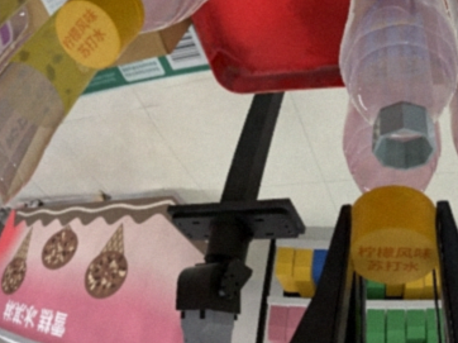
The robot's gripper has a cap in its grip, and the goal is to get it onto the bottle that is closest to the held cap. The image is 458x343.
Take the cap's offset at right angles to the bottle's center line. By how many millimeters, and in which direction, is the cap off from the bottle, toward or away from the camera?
2.2 mm away from the camera
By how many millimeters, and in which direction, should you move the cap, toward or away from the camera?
2.2 mm toward the camera
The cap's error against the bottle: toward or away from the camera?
Away
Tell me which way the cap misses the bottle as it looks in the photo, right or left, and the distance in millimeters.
Left, 4.9 millimeters
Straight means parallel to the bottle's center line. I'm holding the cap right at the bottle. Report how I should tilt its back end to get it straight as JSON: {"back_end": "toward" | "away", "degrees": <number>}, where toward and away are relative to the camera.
{"back_end": "away", "degrees": 13}
